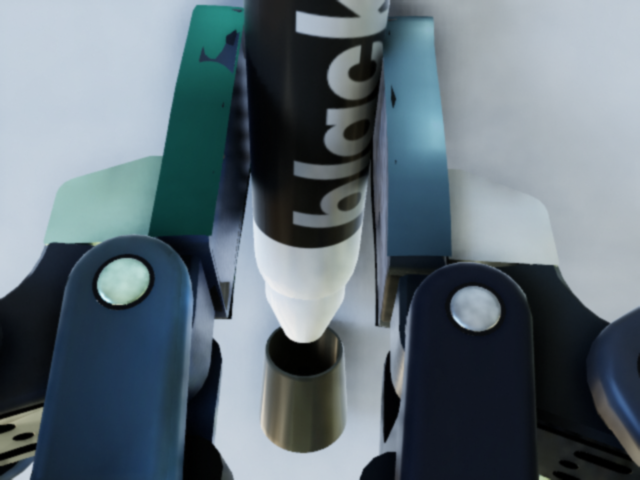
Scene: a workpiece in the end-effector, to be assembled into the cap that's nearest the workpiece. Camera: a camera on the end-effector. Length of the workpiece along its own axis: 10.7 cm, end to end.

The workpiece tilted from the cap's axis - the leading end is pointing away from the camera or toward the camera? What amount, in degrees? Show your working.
If it were straight, the workpiece would be seen about 44° from end-on
It's seen about 41° from end-on
Its tail end leans 44 - 41 = 3° toward the camera, so its leading end points away from the camera
Final answer: 3° away
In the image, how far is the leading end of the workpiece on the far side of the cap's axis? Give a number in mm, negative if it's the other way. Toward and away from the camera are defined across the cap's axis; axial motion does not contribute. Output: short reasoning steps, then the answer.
Leading end at [303, 326], cap at [304, 347]
Gap along the axis ≈ 8.5 mm
Pushed straight in, it lands at [303, 356]
Its miss has a component of 8.3 px toward the camera
Scale that way ≈ 3.75 px/mm
Offset = 8.3 / 3.75 = 2.2 mm
Final answer: -2.2
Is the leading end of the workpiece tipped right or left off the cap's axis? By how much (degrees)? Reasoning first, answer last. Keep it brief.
Leading end at [303, 326]
50 mm back along its center line: [312, 92]
If it were straight, that would be at [306, 84]
The difference has a component of 5.7 px right
At about 7.01 px/mm, that's 5.7 / 7.01 = 0.8 mm
Its tail end leans asin(0.8 / 50) = 1° that way, so its leading end points left
Final answer: 1° left
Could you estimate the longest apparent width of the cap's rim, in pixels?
72
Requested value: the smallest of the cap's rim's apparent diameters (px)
54
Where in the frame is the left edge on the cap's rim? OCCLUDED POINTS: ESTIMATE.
[268, 347]
